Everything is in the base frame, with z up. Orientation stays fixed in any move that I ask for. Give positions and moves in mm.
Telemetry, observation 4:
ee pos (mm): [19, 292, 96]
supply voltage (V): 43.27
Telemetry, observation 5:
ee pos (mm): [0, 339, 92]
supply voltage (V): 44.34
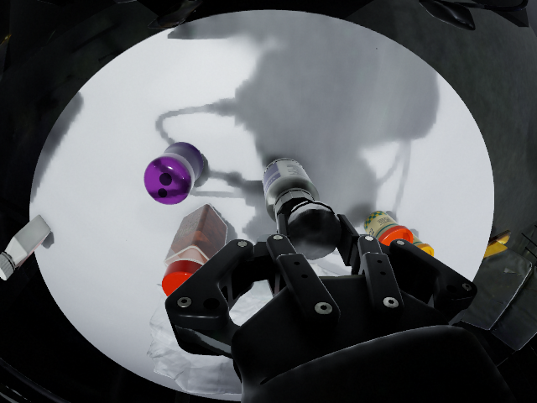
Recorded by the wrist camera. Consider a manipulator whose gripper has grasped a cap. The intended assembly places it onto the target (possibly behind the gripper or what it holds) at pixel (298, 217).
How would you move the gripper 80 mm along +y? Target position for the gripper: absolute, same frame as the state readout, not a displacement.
[0, 419, 92]

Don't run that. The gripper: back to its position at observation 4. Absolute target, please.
[19, 292, 96]

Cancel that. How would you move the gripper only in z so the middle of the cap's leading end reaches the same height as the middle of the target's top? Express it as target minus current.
[0, 0, -13]
